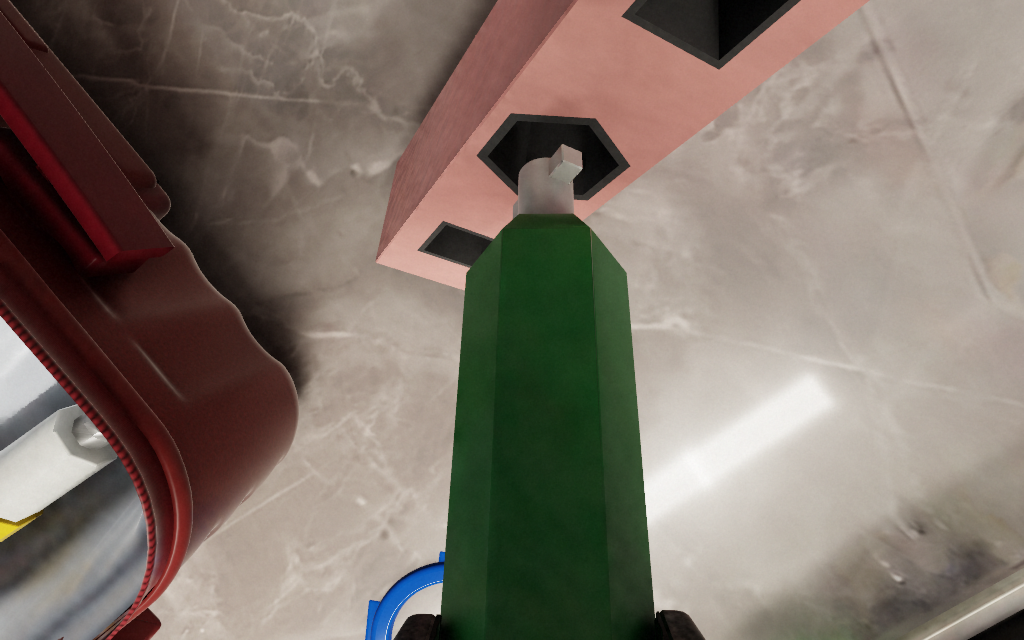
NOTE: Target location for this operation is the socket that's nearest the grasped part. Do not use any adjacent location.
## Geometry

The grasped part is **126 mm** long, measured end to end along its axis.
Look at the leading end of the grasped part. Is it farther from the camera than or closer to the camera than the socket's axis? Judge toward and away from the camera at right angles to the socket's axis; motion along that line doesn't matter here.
closer
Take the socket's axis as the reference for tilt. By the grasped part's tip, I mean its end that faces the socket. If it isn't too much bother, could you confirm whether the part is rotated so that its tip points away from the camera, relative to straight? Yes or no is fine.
Yes
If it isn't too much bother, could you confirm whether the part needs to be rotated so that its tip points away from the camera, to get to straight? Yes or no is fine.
No
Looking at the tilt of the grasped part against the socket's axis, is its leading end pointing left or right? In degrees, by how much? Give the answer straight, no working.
left, 5.0°
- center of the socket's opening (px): [552, 160]
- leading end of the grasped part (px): [545, 176]
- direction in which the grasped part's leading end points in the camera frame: [0.02, -0.85, 0.52]
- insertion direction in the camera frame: [0.12, -0.92, 0.38]
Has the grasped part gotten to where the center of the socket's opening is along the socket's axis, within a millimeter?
no
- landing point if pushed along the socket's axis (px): [550, 132]
